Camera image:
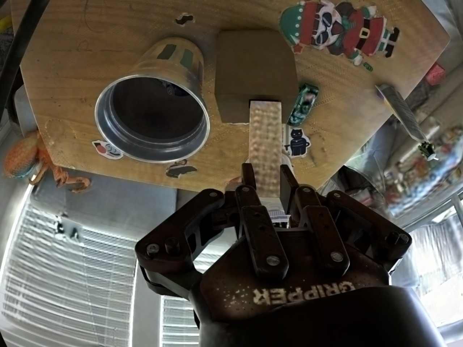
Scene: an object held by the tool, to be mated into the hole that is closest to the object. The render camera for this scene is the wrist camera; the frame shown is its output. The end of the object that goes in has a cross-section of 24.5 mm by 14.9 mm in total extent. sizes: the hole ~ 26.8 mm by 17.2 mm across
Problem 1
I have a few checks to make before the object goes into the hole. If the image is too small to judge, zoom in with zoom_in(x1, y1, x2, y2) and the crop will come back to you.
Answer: zoom_in(200, 50, 360, 210)
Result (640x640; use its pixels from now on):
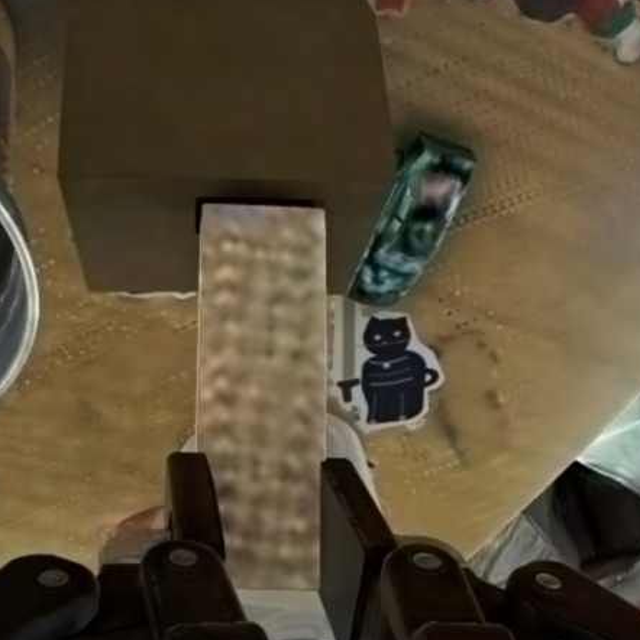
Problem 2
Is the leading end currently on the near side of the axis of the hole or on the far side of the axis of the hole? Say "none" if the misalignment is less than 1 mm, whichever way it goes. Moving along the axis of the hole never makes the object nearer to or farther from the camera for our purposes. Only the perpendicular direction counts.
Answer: Near side
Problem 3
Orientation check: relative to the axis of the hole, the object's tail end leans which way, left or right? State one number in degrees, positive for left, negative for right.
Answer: 1.8
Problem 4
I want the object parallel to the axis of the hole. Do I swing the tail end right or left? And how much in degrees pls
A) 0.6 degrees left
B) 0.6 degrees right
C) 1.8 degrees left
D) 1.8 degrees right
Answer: D
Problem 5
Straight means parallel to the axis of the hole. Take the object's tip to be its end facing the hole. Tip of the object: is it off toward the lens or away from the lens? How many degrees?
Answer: Toward the lens, 6.6°
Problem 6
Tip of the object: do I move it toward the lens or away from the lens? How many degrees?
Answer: Away from the lens, 6.6°
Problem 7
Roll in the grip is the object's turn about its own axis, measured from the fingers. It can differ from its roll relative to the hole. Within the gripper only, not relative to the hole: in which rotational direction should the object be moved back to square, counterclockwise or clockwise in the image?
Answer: Clockwise
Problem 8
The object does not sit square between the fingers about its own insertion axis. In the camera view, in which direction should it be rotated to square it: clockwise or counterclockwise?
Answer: Clockwise
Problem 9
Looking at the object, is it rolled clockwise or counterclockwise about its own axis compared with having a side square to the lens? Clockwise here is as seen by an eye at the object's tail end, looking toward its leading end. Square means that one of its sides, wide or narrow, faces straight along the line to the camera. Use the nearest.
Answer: Clockwise
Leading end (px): (260, 217)
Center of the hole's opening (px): (258, 217)
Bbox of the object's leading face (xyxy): [200, 202, 325, 232]
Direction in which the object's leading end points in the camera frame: [0.03, -1.00, 0.05]
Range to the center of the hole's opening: 19.3 cm
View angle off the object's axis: 69.2 degrees
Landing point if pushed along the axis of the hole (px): (259, 202)
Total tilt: 6.8 degrees
